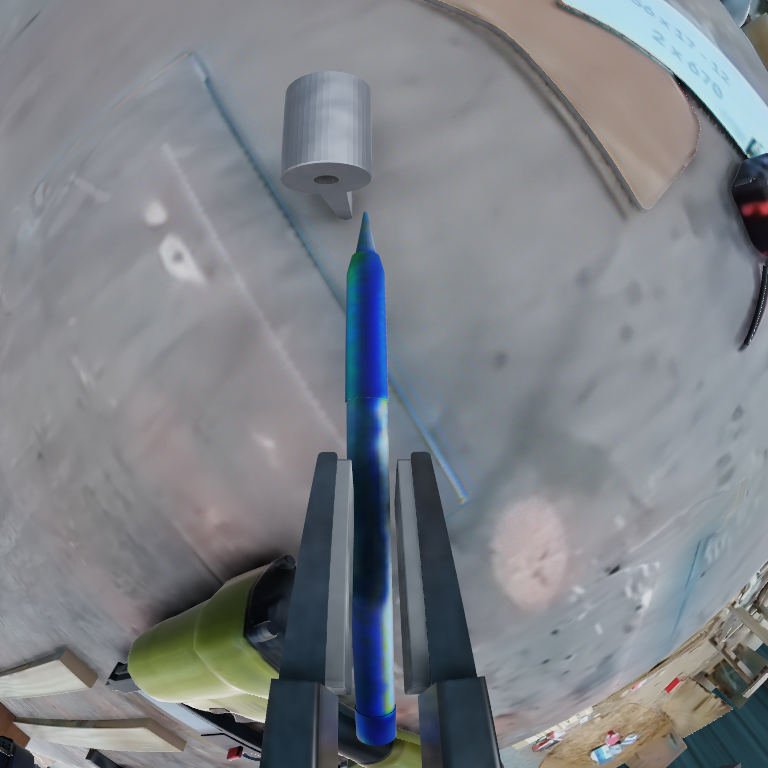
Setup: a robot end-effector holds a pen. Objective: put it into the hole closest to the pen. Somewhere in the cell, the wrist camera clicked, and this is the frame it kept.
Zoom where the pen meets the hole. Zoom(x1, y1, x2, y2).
zoom(270, 150, 420, 300)
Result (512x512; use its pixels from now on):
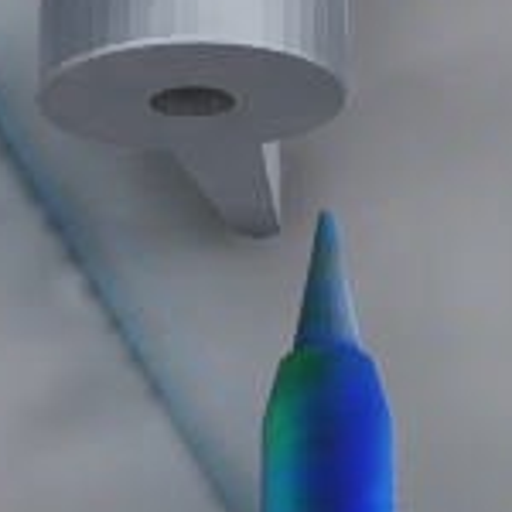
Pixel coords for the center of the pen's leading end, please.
x=326, y=215
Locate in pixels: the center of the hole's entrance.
x=192, y=102
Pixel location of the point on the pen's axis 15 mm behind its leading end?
x=326, y=338
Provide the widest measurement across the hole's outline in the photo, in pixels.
87 px
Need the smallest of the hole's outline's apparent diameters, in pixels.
30 px
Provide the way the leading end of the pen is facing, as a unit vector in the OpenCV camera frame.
[-0.02, -0.97, 0.25]
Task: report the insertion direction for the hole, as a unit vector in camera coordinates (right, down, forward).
[-0.02, -0.98, -0.17]
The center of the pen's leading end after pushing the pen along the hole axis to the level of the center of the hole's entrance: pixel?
x=325, y=101
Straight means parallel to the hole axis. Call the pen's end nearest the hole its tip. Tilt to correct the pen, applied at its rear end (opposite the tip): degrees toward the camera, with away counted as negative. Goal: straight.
-24°
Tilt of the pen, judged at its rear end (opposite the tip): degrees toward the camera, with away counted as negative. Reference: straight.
24°
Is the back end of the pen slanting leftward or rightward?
It slants leftward.
